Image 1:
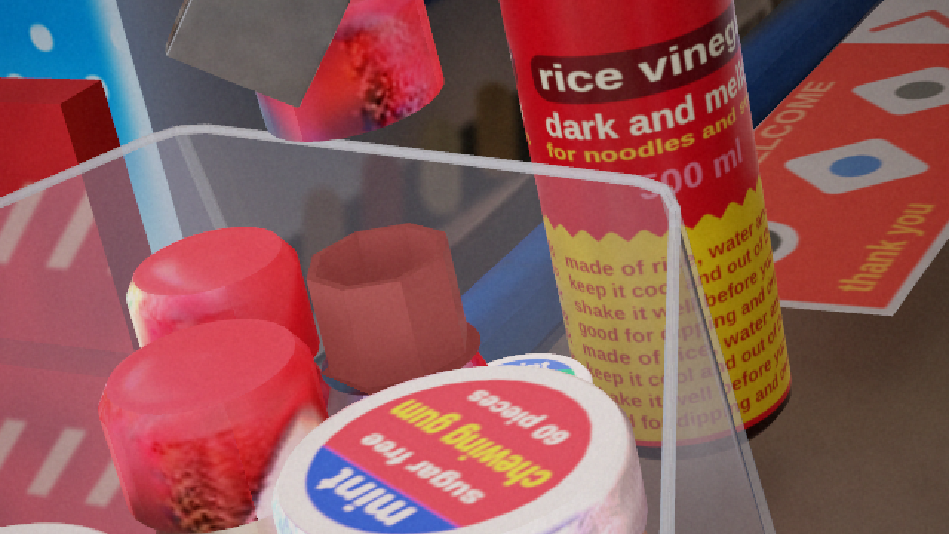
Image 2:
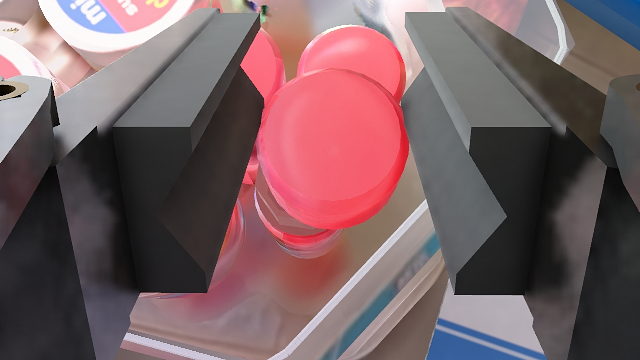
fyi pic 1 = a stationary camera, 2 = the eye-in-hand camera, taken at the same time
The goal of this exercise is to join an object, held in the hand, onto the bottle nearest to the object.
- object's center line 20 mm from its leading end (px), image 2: (332, 133)
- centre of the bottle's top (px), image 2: (301, 175)
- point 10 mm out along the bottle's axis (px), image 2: (299, 166)
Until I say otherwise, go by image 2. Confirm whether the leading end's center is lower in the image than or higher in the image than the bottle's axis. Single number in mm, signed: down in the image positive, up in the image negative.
2.2
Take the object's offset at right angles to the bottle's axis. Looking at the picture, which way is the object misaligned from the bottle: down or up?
Down
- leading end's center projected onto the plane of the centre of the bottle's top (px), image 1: (386, 234)
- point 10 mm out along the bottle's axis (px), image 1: (363, 198)
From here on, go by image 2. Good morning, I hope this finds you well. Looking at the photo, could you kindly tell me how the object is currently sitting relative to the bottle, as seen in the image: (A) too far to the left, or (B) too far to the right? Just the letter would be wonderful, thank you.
B
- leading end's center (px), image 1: (355, 103)
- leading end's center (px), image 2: (332, 162)
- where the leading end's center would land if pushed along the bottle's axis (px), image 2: (330, 183)
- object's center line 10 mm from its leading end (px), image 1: (338, 45)
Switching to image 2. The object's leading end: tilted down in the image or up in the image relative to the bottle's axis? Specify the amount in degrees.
down, 2.5°
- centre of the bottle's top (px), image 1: (376, 255)
